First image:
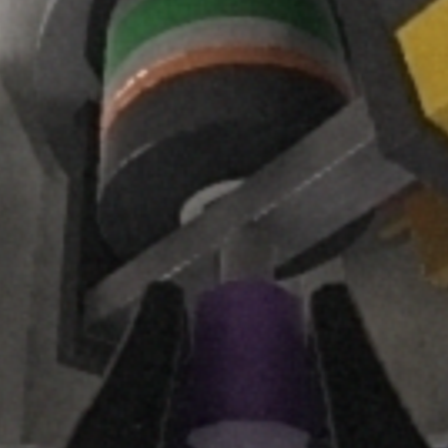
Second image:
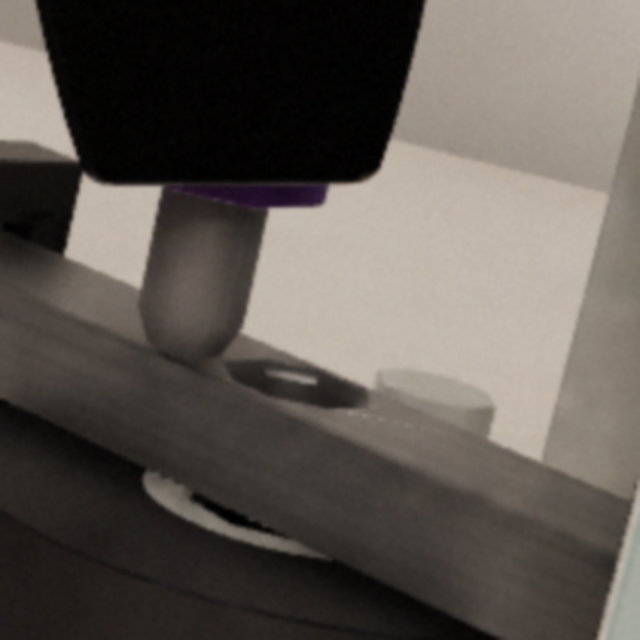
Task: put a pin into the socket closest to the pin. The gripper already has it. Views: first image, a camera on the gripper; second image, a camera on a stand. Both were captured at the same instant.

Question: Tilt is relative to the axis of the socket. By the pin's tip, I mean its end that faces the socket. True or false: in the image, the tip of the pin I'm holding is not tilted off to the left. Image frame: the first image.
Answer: True
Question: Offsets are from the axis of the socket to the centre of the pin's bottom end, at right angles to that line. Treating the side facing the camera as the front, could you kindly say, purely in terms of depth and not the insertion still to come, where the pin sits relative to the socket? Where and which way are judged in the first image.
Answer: In front of it
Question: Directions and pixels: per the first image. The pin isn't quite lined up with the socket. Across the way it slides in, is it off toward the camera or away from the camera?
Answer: toward
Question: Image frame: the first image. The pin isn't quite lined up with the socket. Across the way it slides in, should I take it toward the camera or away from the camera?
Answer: away
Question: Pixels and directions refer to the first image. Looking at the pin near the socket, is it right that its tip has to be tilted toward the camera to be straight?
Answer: Yes
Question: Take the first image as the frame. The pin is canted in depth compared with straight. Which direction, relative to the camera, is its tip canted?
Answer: Away from the camera
